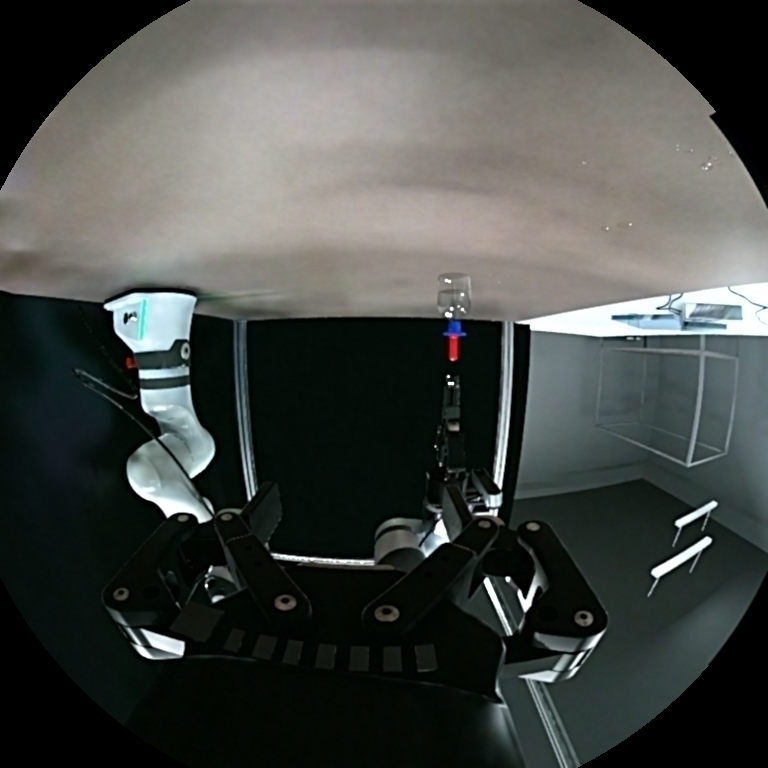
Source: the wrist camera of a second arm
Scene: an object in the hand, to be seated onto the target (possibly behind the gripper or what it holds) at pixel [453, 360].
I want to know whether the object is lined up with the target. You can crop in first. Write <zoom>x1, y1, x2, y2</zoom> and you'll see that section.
<zoom>420, 330, 520, 430</zoom>
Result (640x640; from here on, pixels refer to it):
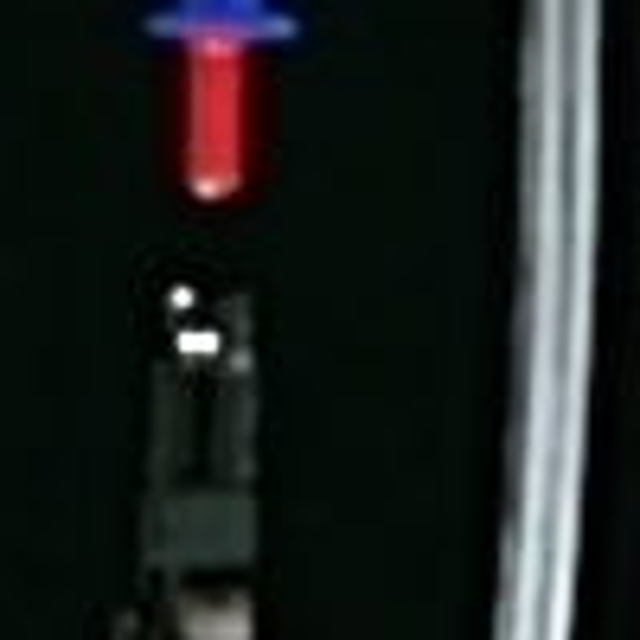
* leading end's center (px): [208, 295]
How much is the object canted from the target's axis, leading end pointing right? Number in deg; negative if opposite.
0
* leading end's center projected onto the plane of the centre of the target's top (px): [210, 192]
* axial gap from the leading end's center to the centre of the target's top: 27.2 mm
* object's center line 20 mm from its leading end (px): [205, 369]
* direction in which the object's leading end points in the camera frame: [0.01, -0.99, -0.11]
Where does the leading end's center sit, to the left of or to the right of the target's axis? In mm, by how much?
0.7 mm left
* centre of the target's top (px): [213, 192]
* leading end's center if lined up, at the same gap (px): [210, 294]
